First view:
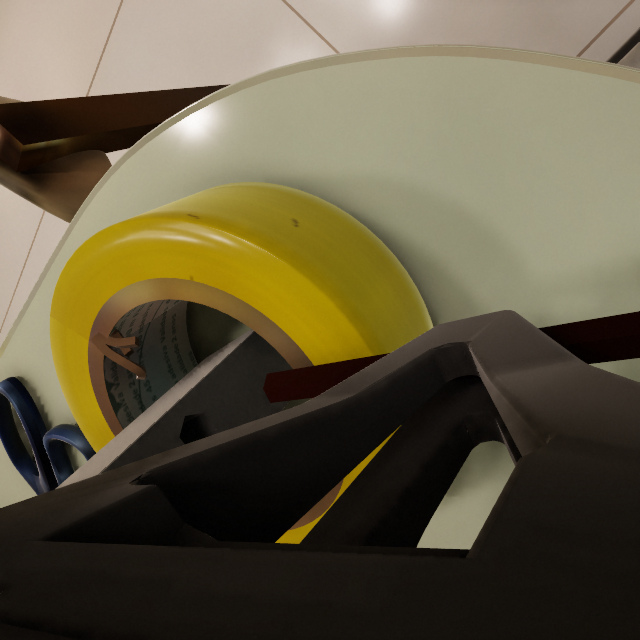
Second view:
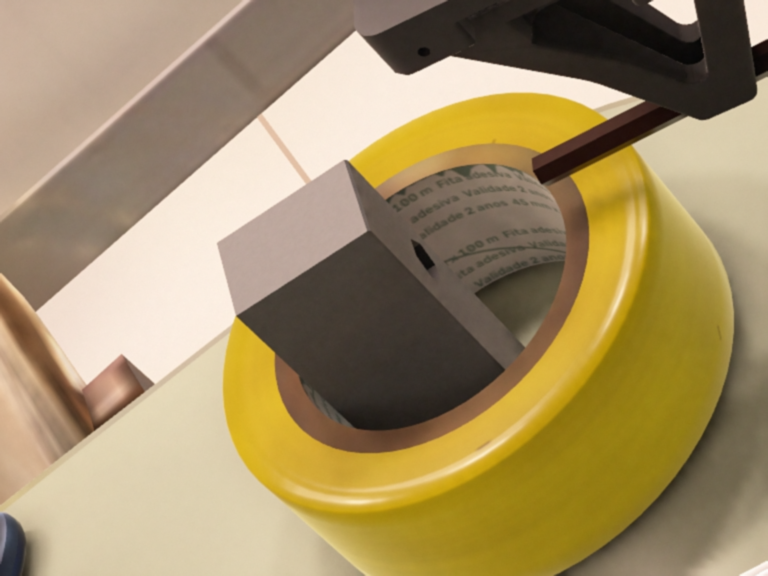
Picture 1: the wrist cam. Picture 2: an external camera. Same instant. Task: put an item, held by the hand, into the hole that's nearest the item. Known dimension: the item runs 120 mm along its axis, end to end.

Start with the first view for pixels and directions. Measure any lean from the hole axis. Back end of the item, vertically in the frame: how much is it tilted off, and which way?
14°, down

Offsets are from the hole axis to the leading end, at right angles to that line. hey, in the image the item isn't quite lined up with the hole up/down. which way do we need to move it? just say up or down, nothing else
down

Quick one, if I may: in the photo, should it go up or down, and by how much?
Down, 1.7 mm

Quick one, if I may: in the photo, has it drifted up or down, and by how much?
Up, 1.7 mm

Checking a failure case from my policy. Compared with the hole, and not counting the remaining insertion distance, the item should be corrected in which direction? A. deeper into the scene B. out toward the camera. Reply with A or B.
A
